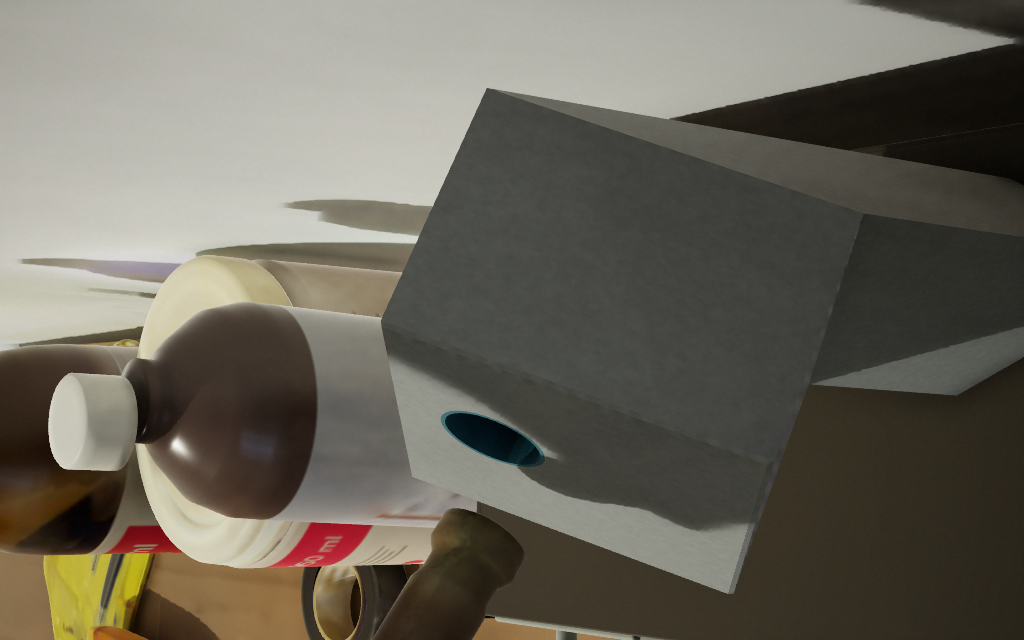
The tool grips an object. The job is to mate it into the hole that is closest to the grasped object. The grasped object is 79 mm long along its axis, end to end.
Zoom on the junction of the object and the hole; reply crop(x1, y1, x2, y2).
crop(310, 310, 640, 640)
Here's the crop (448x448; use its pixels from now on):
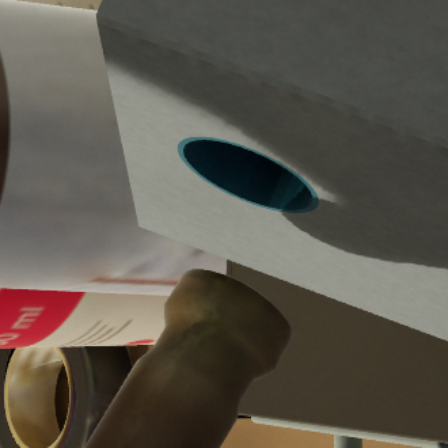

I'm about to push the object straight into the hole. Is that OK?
No. Tilt the object's tail end 6° right and 6° farther from the camera, pivoting on its leading end. Shift the object 4.5 mm left and 7.6 mm closer to the camera. Then guide it straight in.
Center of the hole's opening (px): (247, 175)
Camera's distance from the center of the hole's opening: 28.9 cm
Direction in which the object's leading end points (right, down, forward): [0.45, -0.77, 0.45]

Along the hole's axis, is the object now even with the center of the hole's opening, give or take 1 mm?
No
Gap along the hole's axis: 10.9 mm
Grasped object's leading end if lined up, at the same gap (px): (209, 265)
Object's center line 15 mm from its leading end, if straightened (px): (189, 424)
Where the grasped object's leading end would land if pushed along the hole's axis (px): (277, 211)
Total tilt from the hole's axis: 9°
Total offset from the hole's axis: 8.9 mm
